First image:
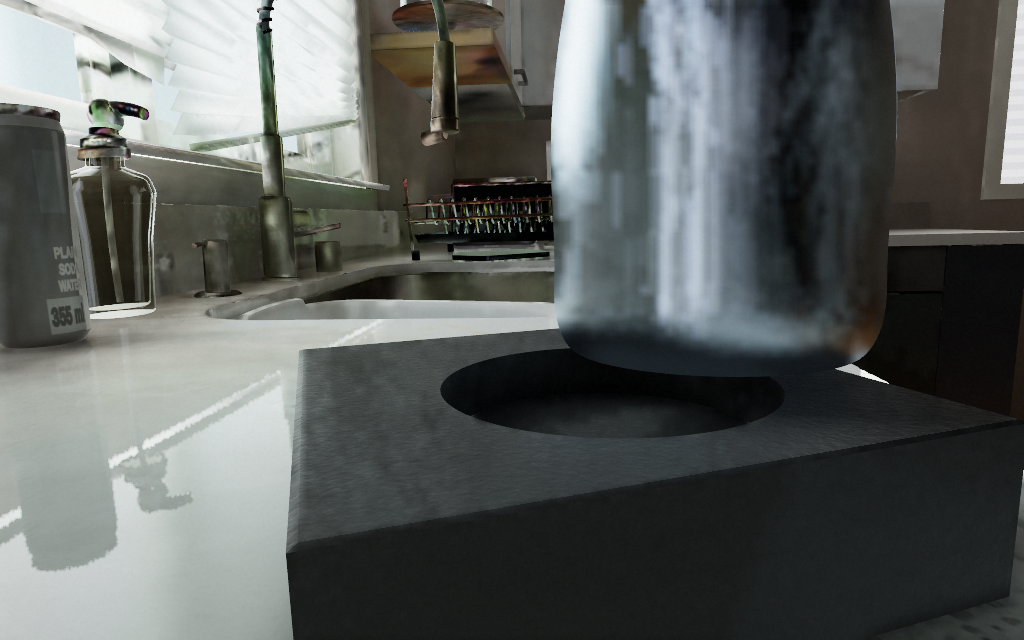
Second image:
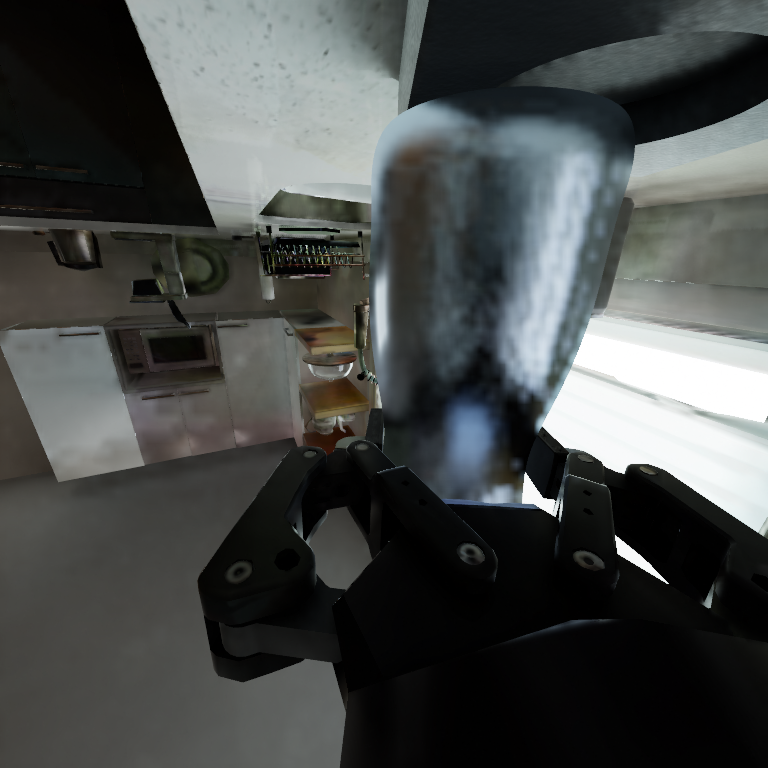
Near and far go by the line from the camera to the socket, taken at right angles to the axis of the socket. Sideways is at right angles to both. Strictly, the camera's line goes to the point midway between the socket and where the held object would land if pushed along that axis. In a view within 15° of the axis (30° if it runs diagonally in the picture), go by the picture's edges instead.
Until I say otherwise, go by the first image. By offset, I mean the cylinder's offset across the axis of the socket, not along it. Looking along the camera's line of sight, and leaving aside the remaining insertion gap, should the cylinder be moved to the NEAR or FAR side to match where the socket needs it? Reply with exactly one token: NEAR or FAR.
NEAR
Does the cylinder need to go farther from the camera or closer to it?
Closer to the camera, by 19.2 mm.
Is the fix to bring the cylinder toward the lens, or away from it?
Toward the lens, 19.2 mm.
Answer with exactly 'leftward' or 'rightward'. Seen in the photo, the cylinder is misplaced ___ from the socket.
rightward
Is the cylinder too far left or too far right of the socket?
right
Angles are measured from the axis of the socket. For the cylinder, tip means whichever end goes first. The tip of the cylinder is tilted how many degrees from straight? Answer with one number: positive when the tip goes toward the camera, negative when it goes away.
+2°
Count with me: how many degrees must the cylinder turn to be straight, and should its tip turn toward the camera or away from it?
2 degrees, away from the camera.
